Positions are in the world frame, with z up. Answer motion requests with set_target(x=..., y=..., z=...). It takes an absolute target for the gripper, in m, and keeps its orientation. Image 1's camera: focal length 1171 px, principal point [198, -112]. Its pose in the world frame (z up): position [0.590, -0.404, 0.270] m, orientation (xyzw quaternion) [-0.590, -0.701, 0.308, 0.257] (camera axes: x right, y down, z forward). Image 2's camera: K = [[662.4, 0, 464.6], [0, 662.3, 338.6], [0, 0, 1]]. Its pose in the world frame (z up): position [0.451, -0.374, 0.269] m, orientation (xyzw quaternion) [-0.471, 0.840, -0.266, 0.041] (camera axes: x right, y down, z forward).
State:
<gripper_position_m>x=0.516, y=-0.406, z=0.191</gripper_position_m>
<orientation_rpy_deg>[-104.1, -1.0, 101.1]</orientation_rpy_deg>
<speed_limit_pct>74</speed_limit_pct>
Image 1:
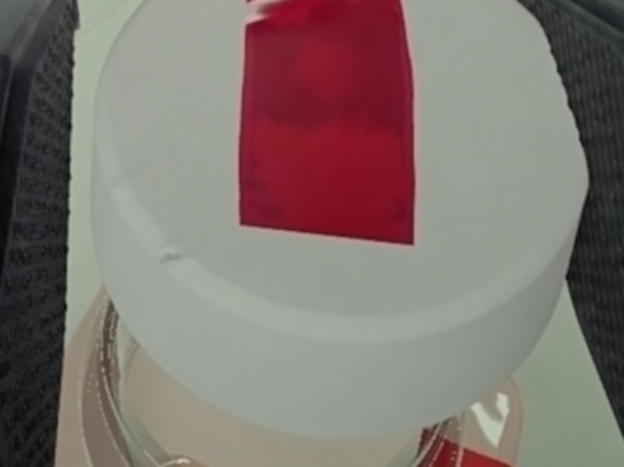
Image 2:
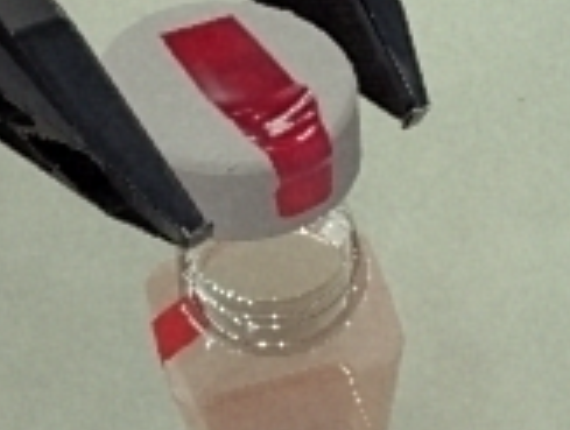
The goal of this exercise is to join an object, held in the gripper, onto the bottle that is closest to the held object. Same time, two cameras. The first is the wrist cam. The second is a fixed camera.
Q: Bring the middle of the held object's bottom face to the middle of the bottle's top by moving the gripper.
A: set_target(x=0.516, y=-0.409, z=0.167)
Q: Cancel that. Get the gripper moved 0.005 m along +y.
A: set_target(x=0.516, y=-0.401, z=0.191)
